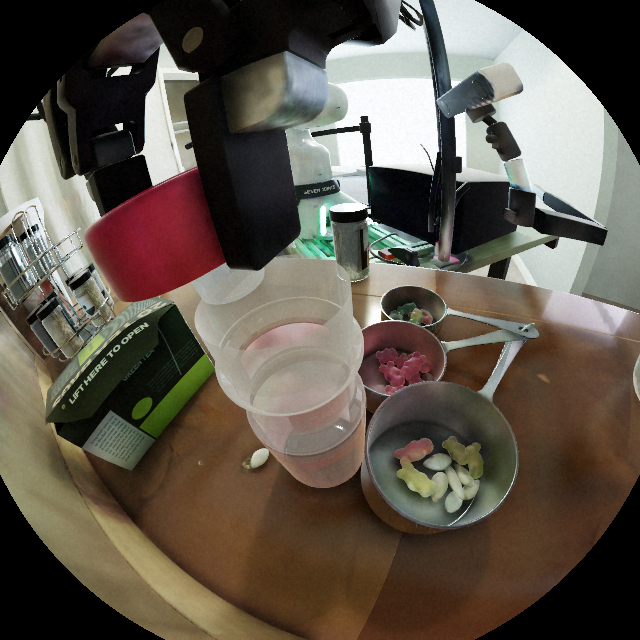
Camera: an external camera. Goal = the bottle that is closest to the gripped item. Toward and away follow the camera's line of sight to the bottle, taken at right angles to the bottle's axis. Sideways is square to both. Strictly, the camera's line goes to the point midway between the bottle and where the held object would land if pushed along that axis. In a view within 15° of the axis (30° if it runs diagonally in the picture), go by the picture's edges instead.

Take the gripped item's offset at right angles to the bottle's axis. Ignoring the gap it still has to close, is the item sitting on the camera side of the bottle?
No
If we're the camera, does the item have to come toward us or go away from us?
toward us
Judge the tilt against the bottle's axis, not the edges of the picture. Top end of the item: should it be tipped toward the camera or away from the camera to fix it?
away
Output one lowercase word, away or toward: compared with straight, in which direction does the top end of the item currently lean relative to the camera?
toward
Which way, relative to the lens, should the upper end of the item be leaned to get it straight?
Away from the lens
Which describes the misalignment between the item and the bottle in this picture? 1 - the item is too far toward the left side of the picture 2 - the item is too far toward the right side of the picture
1
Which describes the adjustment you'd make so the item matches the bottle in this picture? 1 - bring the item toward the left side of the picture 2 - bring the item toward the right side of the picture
2
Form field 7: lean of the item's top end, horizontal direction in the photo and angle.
Left, 3°
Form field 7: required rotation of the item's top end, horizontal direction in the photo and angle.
Right, 3°
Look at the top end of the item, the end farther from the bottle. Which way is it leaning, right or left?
Left
